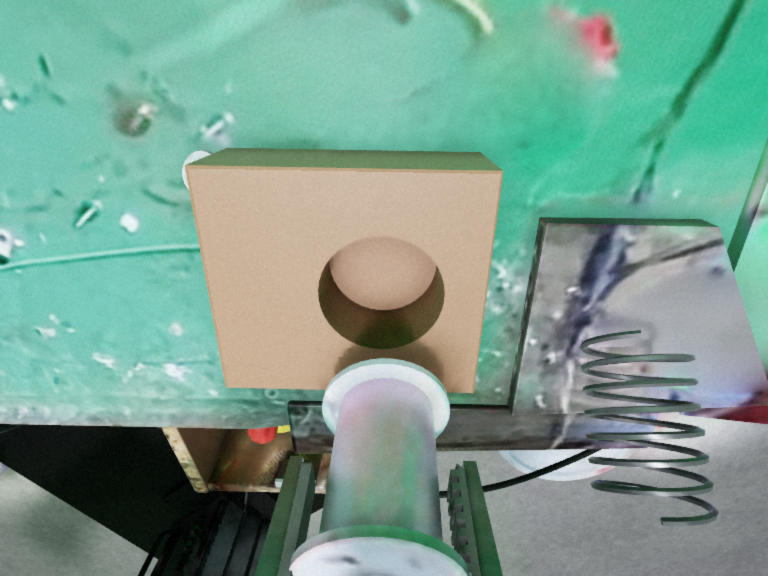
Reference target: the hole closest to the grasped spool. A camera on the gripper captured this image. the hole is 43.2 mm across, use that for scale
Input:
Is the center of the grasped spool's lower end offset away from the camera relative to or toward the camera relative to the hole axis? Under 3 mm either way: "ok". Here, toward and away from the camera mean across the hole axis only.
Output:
away

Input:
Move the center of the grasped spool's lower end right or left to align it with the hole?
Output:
left

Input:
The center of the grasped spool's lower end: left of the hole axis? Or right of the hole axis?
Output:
right

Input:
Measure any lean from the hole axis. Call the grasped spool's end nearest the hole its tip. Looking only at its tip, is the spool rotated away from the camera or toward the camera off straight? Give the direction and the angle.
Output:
Toward the camera, 5°

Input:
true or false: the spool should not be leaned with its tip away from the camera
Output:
false
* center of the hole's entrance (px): [381, 296]
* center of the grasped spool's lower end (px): [385, 406]
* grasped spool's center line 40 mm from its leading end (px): [382, 526]
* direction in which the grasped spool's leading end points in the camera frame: [0.03, -0.52, 0.86]
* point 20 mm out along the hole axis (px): [379, 326]
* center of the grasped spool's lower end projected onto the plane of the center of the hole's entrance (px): [386, 371]
